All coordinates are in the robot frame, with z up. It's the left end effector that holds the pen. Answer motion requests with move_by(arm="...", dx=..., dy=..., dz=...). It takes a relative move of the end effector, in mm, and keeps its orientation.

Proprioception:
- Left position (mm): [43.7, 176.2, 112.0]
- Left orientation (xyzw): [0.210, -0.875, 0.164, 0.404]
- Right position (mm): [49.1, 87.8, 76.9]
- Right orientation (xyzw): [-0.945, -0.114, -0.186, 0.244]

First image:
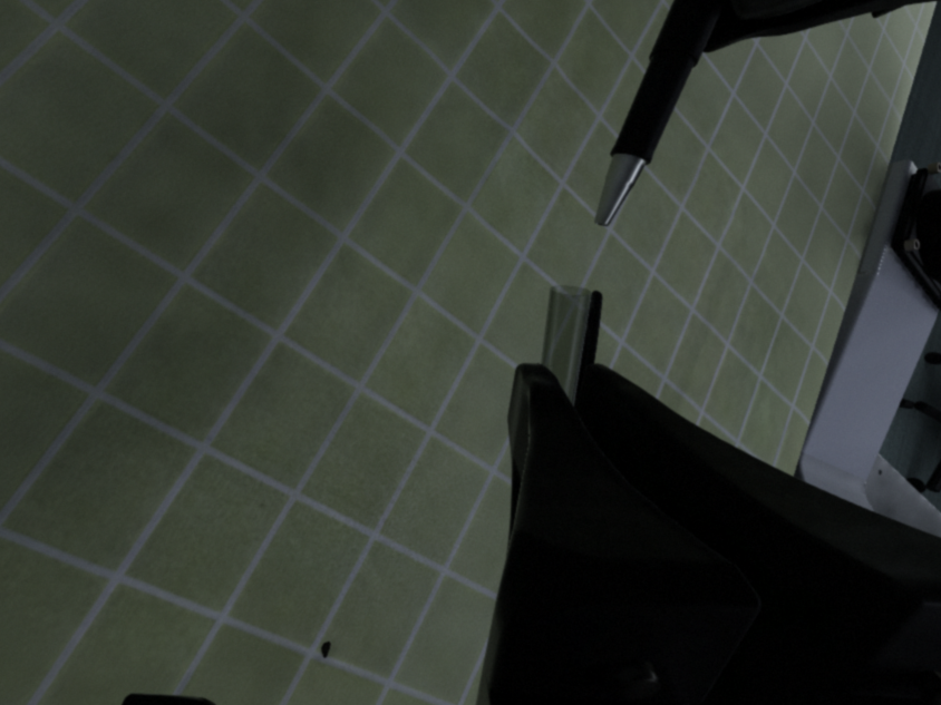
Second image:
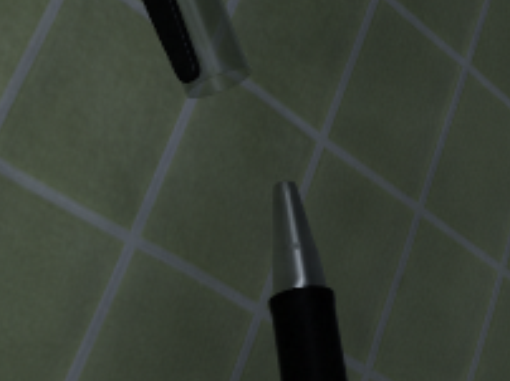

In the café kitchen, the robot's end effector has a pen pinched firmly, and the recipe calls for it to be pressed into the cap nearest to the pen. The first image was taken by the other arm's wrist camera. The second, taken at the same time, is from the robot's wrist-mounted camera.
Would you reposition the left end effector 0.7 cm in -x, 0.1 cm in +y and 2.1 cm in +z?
move_by(arm="left", dx=-7.0, dy=1.0, dz=21.0)
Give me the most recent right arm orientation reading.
[-0.945, -0.114, -0.186, 0.244]
